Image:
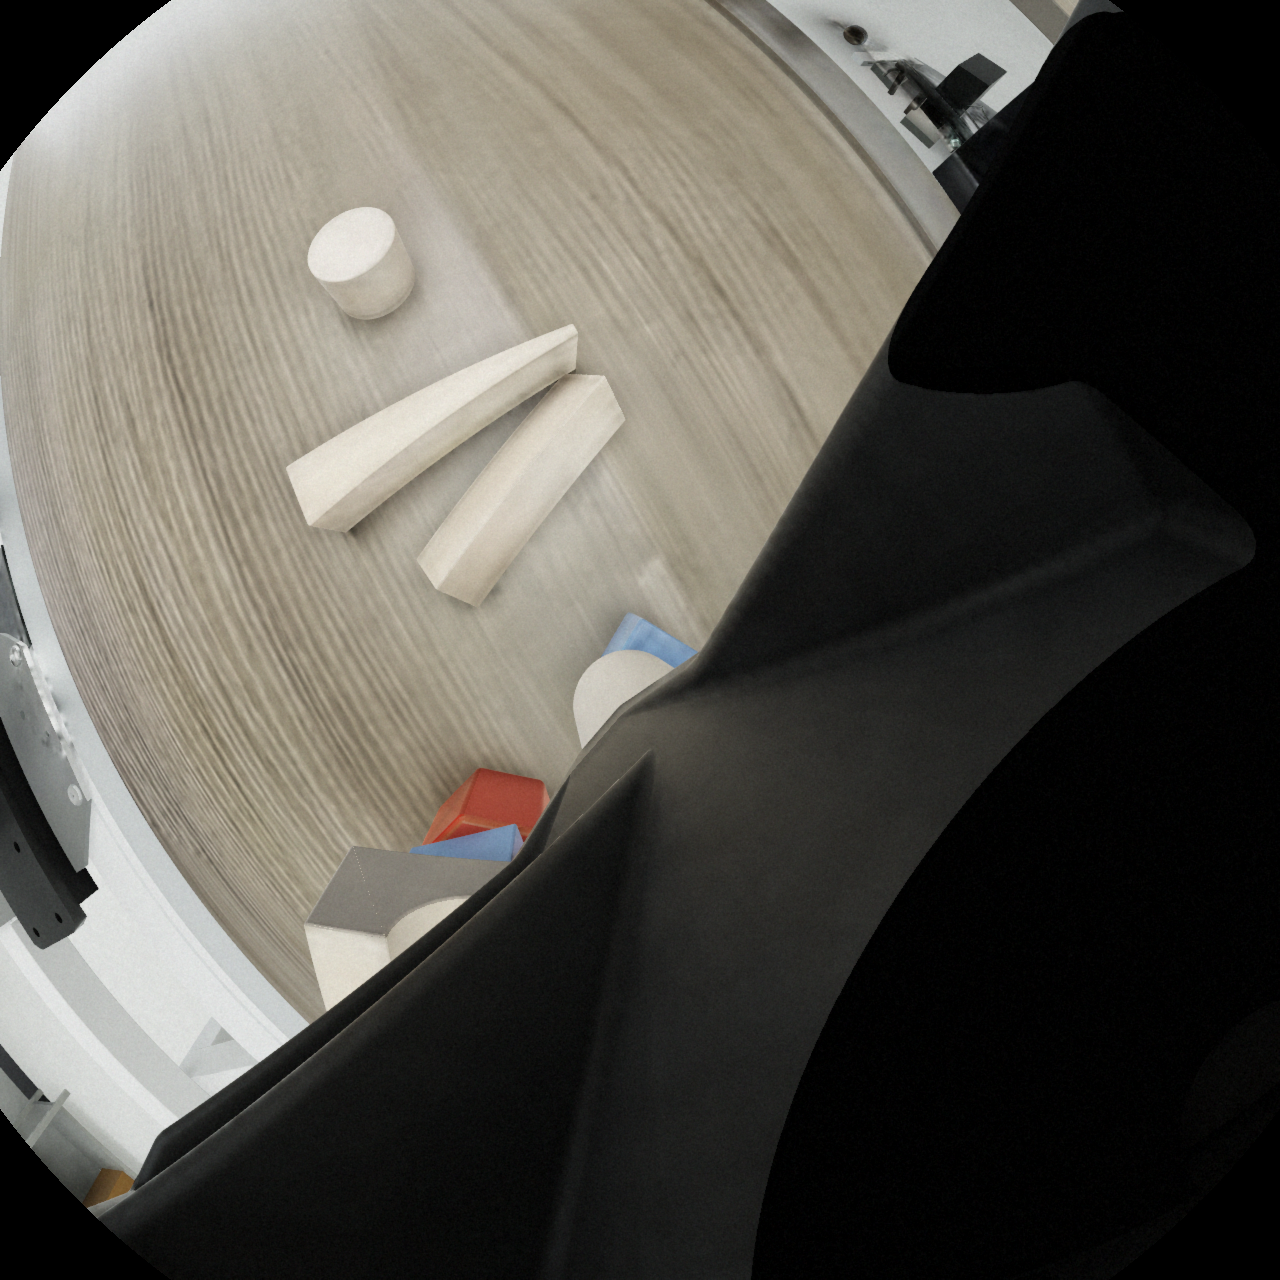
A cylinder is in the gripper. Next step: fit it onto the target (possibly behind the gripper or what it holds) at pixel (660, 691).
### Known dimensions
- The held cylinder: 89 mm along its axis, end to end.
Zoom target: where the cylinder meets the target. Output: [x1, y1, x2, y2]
[450, 550, 800, 900]
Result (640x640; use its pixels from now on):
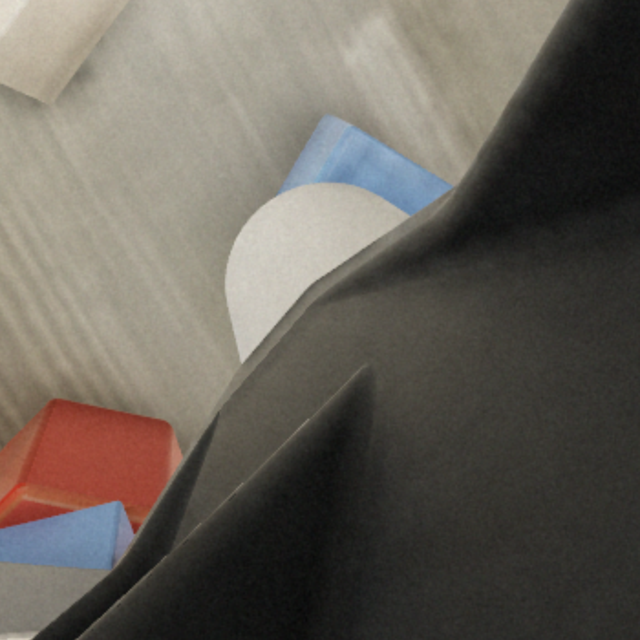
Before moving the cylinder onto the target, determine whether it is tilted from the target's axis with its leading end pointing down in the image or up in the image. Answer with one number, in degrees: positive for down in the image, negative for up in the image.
+1
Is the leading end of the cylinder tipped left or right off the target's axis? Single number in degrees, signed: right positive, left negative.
-1
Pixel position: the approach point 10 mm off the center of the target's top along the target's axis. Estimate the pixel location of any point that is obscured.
(397, 273)
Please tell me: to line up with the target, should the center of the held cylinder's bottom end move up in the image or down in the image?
Up
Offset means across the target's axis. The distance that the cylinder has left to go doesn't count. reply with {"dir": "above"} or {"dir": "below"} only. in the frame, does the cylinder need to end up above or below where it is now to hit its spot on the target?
{"dir": "above"}
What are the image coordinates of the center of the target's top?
(384, 258)
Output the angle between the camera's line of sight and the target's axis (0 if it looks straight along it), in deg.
16
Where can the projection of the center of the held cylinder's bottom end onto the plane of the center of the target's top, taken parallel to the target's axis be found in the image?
(324, 279)
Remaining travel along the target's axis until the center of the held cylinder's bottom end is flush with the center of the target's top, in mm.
2.1 mm
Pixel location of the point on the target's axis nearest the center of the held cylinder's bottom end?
(386, 261)
